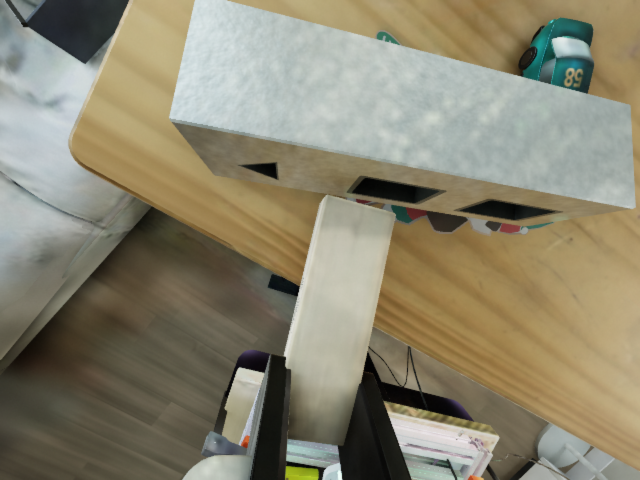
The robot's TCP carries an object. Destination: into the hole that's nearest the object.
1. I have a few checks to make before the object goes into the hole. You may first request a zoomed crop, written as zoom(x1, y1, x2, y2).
zoom(180, 50, 560, 430)
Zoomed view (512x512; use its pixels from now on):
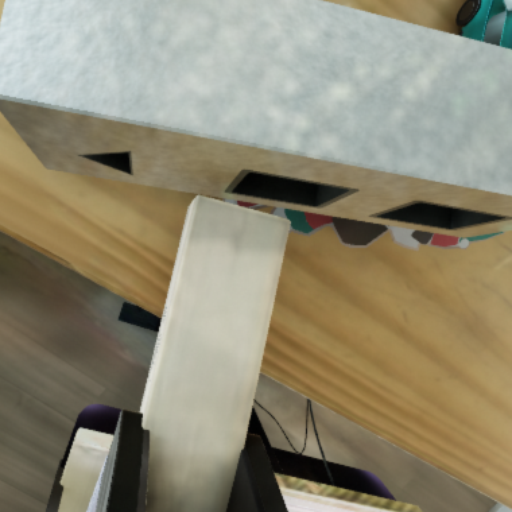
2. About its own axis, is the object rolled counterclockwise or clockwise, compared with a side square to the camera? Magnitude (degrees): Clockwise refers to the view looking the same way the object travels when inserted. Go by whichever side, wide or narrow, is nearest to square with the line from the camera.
14.7° clockwise
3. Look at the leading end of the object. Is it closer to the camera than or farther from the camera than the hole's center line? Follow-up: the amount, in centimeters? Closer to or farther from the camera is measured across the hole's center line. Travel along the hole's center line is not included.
0.37 cm closer
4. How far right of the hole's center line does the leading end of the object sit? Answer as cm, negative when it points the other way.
-1.23
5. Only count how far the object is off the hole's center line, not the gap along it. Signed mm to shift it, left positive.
-12.3 mm
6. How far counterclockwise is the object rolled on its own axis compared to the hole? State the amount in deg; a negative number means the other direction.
-1.0
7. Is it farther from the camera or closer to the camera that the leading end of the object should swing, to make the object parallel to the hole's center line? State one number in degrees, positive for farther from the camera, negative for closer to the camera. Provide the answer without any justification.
1.0
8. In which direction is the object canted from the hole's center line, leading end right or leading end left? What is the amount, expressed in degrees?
6.5° right
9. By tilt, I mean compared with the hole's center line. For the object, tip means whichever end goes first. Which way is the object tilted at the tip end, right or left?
Right
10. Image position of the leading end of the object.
(237,211)
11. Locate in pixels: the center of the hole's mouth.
(286,191)
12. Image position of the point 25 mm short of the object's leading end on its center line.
(216,304)
